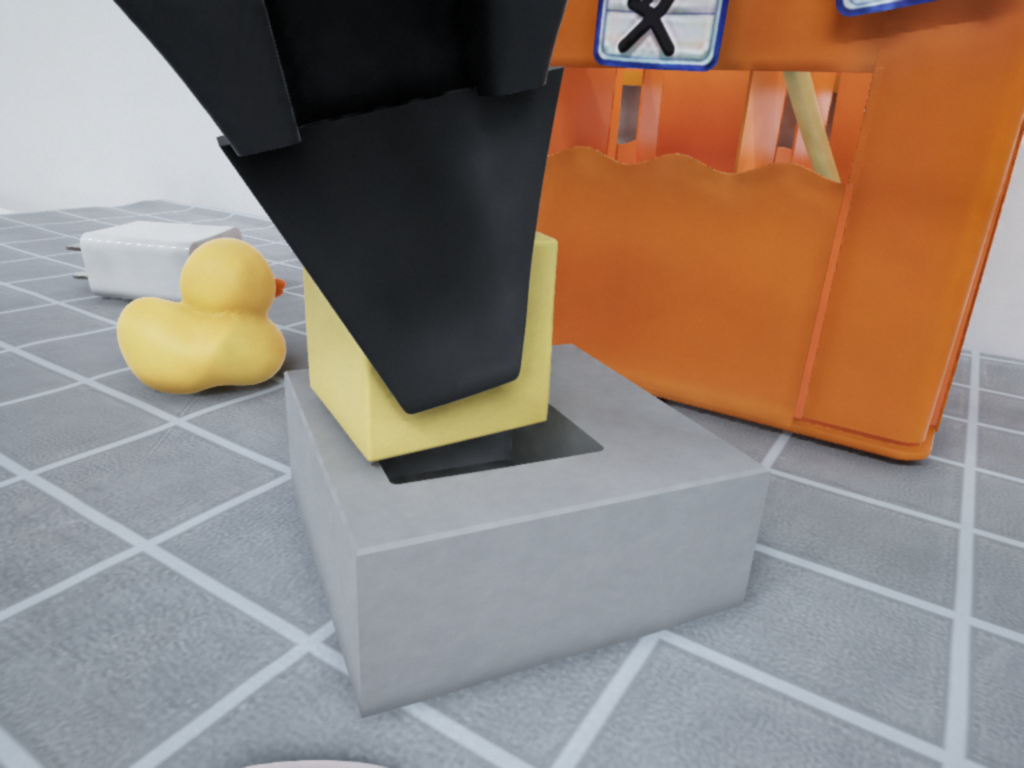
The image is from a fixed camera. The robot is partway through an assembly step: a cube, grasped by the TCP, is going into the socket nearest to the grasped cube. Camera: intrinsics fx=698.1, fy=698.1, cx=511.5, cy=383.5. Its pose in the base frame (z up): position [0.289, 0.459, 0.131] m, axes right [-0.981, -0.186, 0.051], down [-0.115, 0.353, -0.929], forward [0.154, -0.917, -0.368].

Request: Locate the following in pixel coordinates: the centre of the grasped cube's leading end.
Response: [424, 404]

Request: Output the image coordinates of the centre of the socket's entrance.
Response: [466, 421]

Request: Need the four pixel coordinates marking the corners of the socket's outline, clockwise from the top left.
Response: [341, 395], [517, 375], [606, 450], [392, 486]

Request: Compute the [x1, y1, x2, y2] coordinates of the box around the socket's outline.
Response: [341, 375, 606, 486]

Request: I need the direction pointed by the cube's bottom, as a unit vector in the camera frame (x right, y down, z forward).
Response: [-0.04, 0.91, 0.40]

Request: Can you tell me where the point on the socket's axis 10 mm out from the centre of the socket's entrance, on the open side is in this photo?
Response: [467, 373]

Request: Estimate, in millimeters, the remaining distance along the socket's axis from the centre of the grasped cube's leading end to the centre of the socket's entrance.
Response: 3 mm

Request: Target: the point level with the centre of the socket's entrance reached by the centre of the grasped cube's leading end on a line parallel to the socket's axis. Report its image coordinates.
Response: [424, 416]

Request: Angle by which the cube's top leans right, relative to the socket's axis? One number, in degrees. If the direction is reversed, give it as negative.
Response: -1

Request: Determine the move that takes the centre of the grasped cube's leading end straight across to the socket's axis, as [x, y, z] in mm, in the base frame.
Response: [-8.3, -0.3, 0.0]

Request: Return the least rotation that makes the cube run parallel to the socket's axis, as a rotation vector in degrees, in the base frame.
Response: [2, 0, 0]

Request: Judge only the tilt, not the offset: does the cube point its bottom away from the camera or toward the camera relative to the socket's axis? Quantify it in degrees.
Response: away, 2 deg

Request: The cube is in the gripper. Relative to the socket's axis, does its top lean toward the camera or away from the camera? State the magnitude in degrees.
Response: toward, 2 deg

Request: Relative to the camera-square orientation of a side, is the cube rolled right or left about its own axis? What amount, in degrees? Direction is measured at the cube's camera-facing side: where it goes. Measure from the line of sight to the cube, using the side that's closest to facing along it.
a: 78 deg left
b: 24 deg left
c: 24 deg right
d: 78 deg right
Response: c

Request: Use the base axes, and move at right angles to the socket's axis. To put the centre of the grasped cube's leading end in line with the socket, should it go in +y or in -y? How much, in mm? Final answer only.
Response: 0 mm

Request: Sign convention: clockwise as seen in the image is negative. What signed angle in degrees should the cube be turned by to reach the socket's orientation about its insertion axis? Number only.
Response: -7

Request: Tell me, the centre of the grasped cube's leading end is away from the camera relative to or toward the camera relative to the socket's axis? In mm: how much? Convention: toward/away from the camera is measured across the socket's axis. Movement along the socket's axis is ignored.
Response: away, 2 mm
